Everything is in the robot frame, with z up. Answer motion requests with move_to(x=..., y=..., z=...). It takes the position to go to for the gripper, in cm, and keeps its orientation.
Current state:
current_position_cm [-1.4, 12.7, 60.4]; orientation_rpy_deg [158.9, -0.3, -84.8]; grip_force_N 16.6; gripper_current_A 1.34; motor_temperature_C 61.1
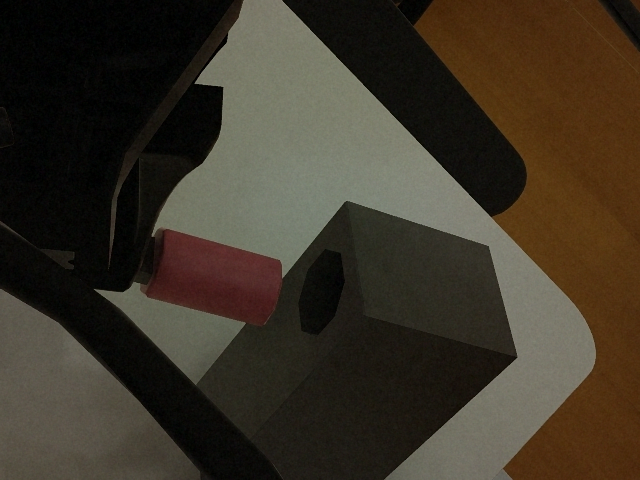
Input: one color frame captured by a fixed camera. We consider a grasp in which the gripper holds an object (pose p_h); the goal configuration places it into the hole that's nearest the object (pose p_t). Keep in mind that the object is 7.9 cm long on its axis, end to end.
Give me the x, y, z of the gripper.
[-1.4, 12.7, 60.4]
